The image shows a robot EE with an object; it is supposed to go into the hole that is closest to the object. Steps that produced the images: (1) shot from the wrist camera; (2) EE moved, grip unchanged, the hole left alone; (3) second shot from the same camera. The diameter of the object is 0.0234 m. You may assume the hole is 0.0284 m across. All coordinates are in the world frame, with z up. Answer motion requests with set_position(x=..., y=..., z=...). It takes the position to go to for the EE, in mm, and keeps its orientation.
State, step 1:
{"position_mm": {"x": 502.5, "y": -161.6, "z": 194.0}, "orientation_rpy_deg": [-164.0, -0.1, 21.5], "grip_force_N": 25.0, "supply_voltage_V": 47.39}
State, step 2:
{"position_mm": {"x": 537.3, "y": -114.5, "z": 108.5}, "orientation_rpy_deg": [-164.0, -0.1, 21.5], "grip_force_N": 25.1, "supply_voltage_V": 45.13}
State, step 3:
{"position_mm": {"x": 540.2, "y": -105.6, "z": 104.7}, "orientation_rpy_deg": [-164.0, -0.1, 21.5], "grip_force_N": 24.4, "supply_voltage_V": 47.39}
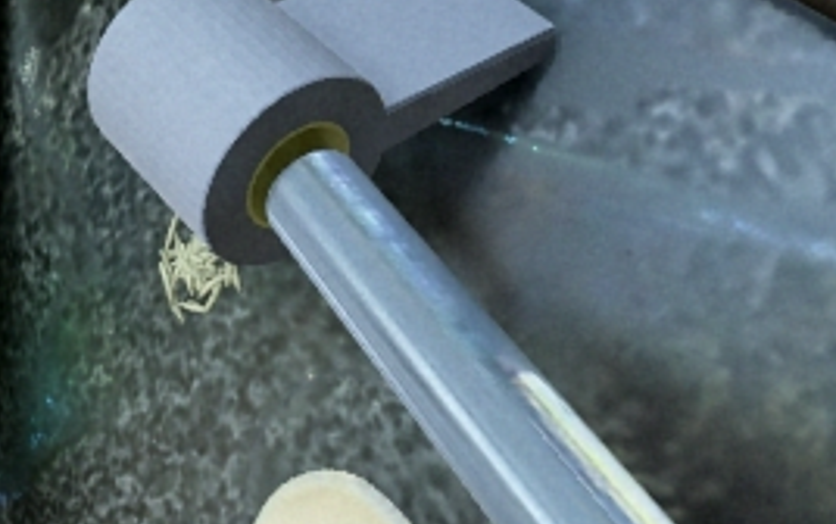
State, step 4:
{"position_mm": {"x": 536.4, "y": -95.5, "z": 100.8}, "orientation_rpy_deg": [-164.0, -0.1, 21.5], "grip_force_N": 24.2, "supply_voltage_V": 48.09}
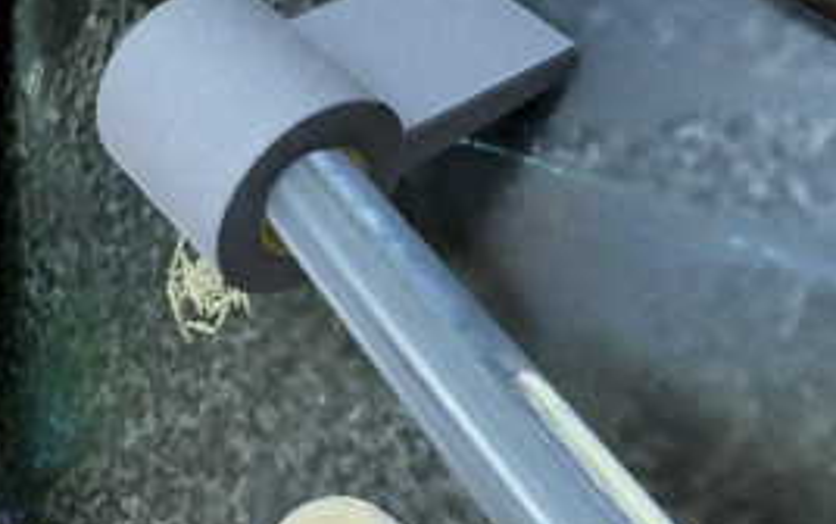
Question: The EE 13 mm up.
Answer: set_position(x=536.4, y=-95.5, z=113.8)

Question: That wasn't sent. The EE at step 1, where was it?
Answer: {"x": 502.5, "y": -161.6, "z": 194.0}
